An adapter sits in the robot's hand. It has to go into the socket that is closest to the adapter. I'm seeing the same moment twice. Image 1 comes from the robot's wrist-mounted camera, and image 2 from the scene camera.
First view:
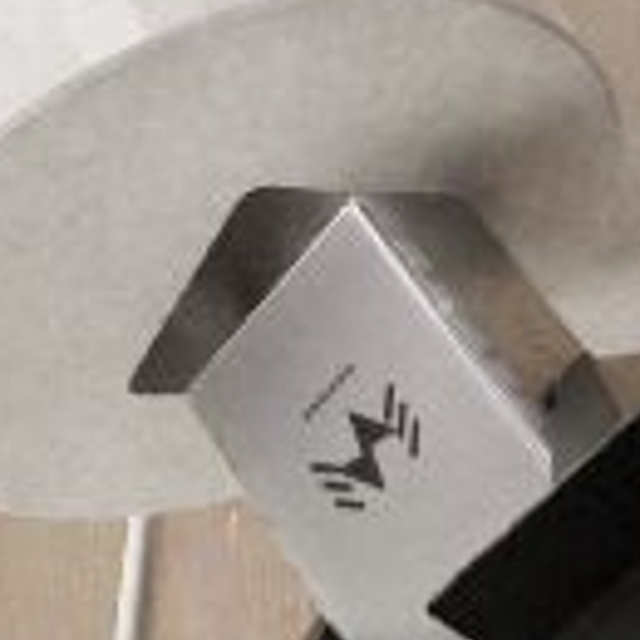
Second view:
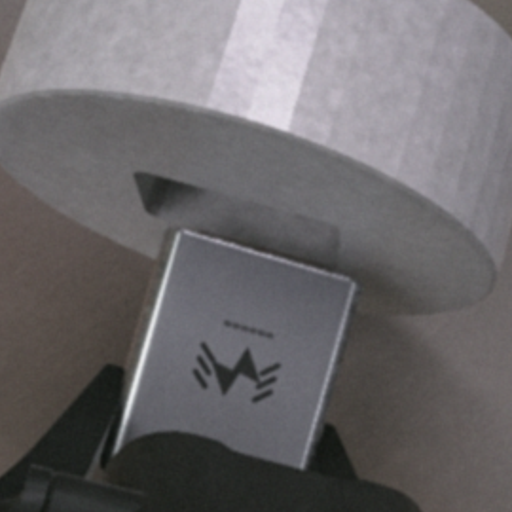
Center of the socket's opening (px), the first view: (269, 299)
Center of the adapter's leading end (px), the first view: (323, 295)
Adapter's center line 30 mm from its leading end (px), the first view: (447, 468)
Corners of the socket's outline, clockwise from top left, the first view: (247, 183), (425, 197), (286, 392), (119, 396)
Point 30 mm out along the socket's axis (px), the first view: (346, 475)
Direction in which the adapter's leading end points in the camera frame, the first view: [-0.55, -0.74, 0.39]
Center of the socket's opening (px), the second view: (238, 220)
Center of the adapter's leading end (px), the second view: (263, 254)
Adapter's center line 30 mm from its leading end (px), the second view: (224, 389)
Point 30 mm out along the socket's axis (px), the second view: (197, 352)
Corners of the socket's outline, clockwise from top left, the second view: (131, 168), (341, 226), (337, 267), (146, 214)
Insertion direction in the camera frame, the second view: [0.27, -0.93, 0.25]
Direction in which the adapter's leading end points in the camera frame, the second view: [0.28, -0.96, 0.01]
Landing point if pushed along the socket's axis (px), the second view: (269, 233)
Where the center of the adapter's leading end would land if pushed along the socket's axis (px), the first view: (311, 268)
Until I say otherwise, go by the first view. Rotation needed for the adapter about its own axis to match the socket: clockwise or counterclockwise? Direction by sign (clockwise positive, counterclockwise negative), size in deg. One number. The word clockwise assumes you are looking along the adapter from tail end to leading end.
-11.9
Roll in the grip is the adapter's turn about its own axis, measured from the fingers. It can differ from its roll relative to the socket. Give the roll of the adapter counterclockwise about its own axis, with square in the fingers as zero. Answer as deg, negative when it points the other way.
1.4
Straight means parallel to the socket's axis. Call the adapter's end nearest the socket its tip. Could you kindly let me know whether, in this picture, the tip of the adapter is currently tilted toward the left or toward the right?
The tip is tilted toward the left.
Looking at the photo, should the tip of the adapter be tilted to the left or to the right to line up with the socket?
To the right.
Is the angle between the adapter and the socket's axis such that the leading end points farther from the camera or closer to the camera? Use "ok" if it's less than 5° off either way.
Closer
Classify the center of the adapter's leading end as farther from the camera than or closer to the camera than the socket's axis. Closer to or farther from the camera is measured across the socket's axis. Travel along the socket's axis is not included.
Closer
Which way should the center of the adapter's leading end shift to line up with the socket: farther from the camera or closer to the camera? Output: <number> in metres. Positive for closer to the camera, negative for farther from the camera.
-0.003
